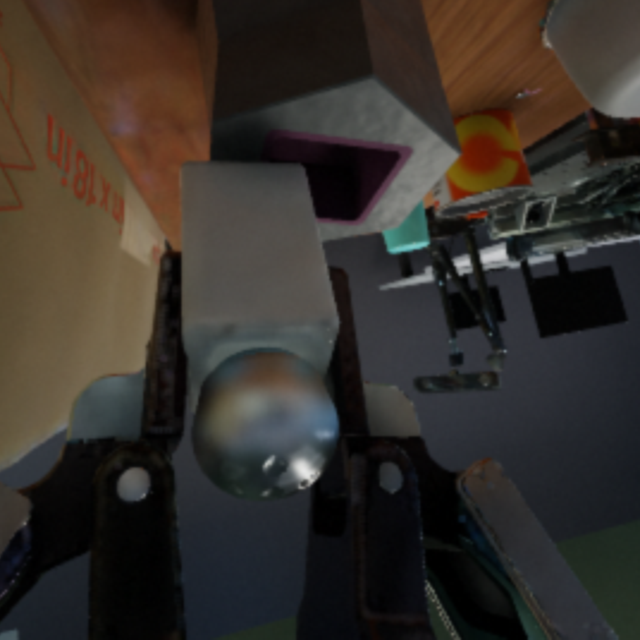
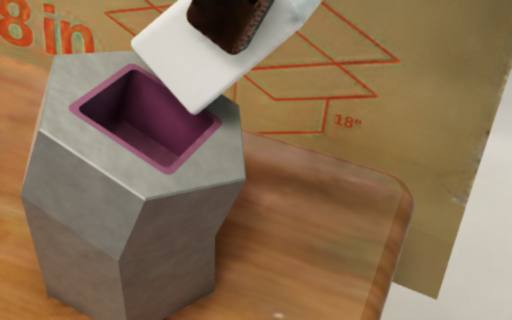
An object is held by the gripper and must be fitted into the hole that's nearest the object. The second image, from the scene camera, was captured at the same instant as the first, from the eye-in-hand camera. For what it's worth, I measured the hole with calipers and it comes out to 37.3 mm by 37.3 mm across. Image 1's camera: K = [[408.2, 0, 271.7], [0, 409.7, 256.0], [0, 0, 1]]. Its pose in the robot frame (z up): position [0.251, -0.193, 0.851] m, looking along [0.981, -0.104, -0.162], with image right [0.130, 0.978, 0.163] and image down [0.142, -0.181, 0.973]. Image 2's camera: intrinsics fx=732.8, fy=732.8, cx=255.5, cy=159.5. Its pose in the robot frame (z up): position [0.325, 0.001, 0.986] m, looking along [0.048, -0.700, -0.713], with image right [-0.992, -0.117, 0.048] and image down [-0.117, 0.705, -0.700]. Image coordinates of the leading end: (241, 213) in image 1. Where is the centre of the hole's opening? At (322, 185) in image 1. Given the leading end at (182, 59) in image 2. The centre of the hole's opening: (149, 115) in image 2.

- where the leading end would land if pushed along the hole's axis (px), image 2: (173, 81)
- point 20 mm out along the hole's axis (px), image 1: (326, 240)
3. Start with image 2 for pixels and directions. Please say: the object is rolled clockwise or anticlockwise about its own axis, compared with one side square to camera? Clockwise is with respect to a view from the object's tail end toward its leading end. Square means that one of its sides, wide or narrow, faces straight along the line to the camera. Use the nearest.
anticlockwise
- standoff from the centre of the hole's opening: 11 mm
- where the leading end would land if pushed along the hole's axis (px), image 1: (242, 185)
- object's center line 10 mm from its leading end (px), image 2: (198, 46)
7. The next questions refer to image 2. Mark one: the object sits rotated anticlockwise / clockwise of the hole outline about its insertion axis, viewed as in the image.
anticlockwise
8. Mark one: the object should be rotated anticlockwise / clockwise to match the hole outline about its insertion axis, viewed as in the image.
clockwise
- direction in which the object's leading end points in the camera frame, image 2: [-0.67, 0.40, 0.63]
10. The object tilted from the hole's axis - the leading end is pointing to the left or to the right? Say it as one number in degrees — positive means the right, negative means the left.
-21.7
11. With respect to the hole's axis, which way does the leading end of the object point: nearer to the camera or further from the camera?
further
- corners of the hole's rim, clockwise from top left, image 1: (275, 136), (403, 152), (356, 221), (255, 212)
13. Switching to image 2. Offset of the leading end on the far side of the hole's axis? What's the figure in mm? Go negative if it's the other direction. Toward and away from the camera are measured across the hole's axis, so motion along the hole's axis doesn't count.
25
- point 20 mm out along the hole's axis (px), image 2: (166, 72)
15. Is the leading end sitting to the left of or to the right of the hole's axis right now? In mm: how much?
right, 3 mm
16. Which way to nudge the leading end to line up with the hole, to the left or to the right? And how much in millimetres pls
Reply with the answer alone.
left, 3 mm
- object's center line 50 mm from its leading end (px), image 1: (256, 344)
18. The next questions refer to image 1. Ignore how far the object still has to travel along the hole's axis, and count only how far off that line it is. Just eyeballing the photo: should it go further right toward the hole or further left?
It should go further right.
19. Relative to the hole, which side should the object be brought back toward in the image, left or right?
Right
